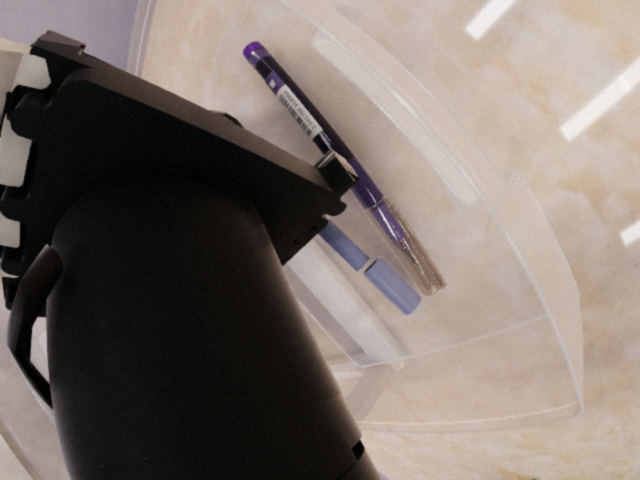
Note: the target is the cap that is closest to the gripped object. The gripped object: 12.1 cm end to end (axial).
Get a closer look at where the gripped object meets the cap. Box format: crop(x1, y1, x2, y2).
crop(300, 220, 400, 320)
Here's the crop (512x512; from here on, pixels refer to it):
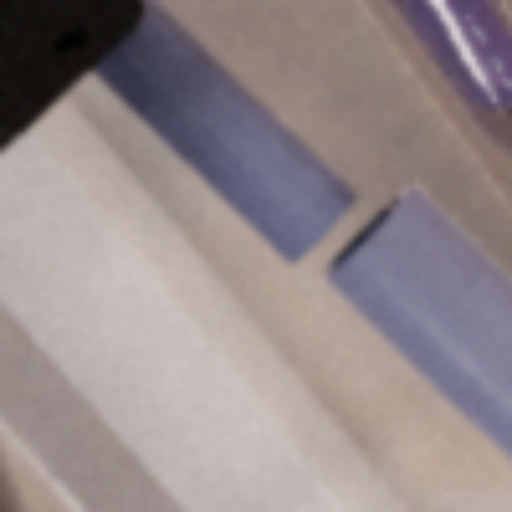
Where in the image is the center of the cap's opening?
(364, 233)
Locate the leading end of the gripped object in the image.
(325, 230)
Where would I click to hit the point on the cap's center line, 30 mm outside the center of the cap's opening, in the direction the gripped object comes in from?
(139, 13)
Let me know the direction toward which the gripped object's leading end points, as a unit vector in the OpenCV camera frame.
[0.71, 0.69, -0.10]
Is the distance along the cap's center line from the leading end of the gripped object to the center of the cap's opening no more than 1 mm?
no
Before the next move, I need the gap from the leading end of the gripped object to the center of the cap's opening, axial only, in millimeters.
3 mm
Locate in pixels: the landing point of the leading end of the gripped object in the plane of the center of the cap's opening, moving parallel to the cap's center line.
(347, 252)
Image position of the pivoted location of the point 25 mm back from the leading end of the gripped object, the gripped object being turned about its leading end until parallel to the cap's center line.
(135, 44)
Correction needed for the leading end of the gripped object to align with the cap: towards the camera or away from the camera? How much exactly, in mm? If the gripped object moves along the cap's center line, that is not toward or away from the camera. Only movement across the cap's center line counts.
Unclear from this view: probably between 7 mm towards and 21 mm away. A closer look or another angle would help.
